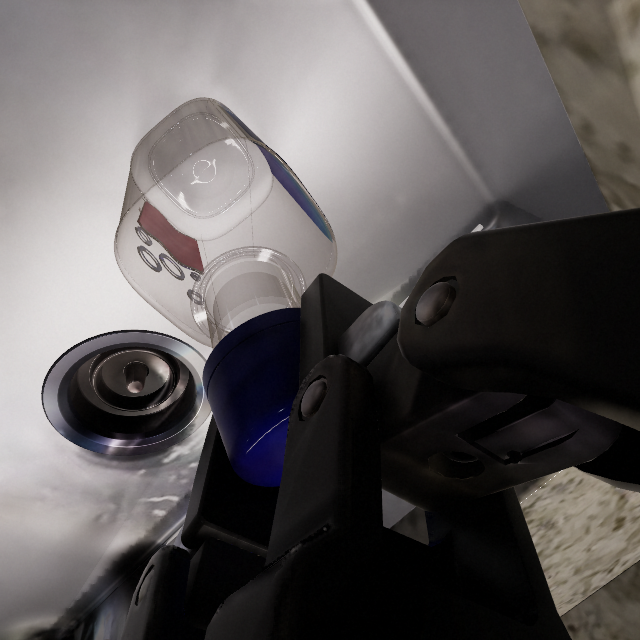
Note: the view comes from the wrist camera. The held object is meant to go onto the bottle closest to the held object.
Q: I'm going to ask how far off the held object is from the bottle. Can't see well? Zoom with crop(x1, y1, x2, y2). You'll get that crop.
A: crop(120, 200, 390, 470)
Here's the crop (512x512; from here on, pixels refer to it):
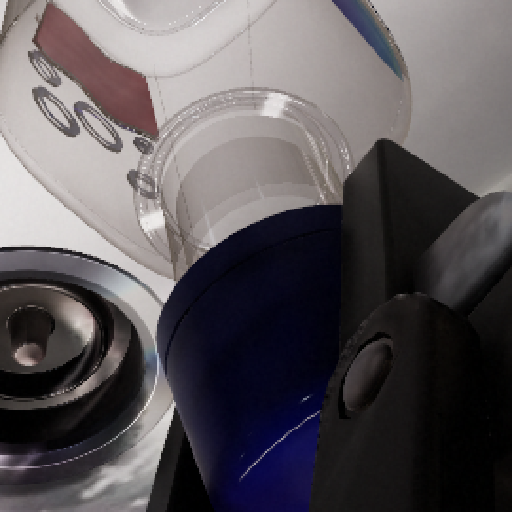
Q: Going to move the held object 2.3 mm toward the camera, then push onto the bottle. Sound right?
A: Not yet. That move goes the wrong way. Tilt the held object's back end 5 degrees left and 14 degrees toward the camera, pivoting on its leading end. Shift the held object 2.3 mm away from the camera. Then push it straight on.
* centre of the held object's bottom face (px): x=291, y=306
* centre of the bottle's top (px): x=277, y=270
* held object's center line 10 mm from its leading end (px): x=323, y=373
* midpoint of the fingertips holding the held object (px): x=340, y=313
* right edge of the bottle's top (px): x=370, y=236
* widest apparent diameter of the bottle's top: 200 px
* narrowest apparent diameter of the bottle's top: 160 px
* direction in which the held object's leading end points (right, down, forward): [-0.42, -0.65, 0.63]
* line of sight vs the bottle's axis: 36 degrees
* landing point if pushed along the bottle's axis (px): x=273, y=256
